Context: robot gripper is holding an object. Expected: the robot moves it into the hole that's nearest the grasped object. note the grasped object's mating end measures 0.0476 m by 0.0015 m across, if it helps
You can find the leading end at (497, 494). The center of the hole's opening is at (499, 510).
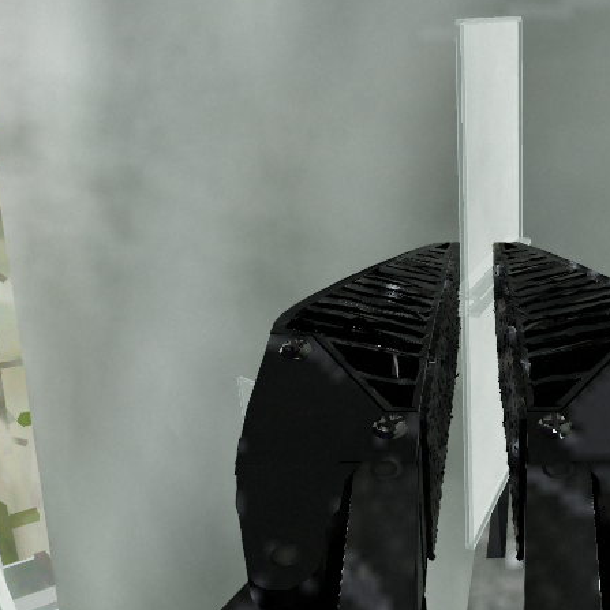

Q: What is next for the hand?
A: Tilt the object's tail end 3° left and 8° away from the camera, pivoting on its leading end. Turn it 12° counterclockwise, as seen from its tail end. Shift the object 5.1 mm away from the camera. Then slide it straight in.

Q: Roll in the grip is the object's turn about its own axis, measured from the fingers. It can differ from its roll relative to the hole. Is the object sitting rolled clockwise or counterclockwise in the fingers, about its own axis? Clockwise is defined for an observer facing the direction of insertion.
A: clockwise
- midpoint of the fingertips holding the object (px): (477, 259)
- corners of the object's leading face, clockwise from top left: (516, 448), (522, 448), (472, 552), (466, 551)
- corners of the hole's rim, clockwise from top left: (495, 472), (510, 471), (505, 557), (486, 558)
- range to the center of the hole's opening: 22.7 cm
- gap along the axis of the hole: 6.0 mm
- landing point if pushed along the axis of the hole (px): (499, 519)
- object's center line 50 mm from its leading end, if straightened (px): (481, 284)
